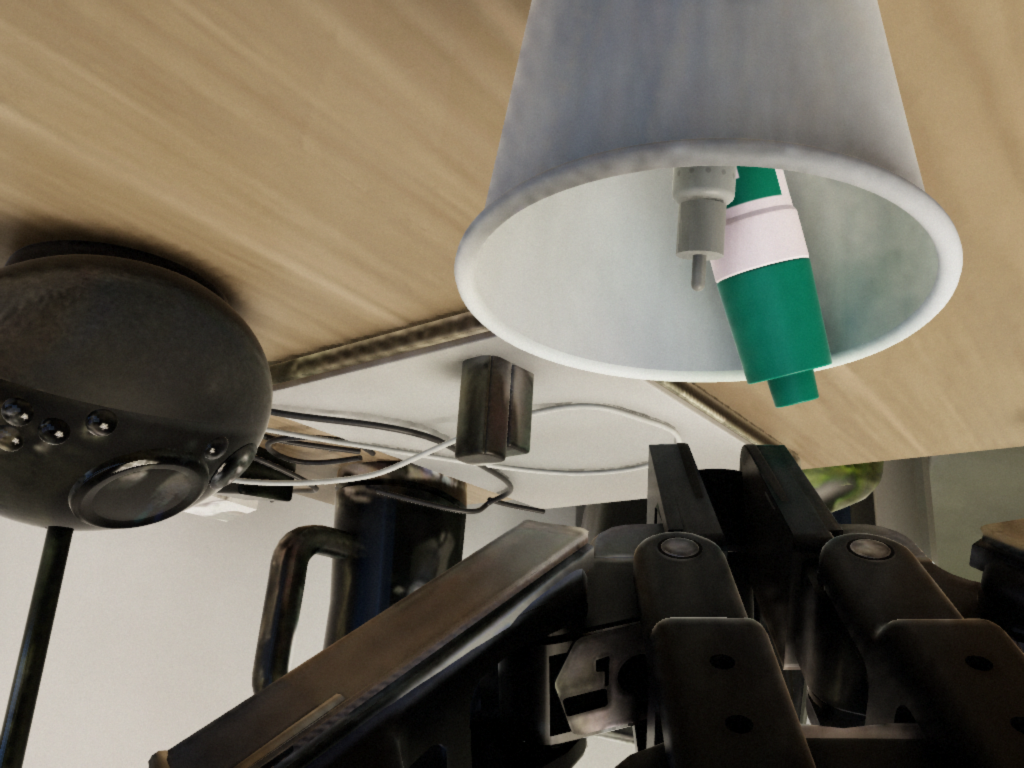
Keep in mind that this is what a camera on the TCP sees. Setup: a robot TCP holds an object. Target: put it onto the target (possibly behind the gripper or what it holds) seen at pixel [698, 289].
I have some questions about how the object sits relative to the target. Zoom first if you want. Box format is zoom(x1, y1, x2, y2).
zoom(580, 200, 910, 530)
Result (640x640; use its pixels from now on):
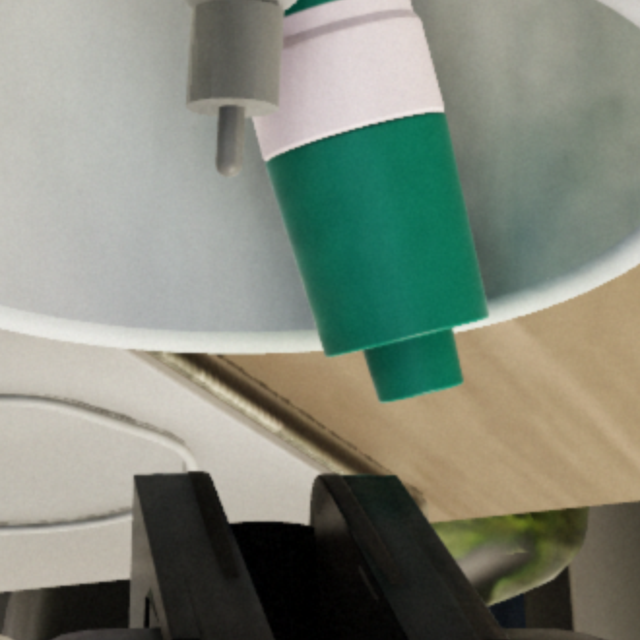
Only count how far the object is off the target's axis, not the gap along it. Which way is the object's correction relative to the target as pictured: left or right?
Left
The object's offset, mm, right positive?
1.8 mm
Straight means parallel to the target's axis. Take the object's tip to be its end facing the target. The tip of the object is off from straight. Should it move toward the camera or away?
away
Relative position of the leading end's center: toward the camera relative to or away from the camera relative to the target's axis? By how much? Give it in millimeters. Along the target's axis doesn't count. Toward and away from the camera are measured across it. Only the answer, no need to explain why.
away, 4.3 mm
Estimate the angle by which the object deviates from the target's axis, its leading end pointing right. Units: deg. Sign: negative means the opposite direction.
-2
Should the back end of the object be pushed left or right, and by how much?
Left, 2°
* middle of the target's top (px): (229, 174)
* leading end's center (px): (254, 536)
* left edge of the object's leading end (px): (186, 538)
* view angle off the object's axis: 78°
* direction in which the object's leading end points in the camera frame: [0.01, -0.95, 0.31]
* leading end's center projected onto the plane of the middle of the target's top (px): (248, 192)
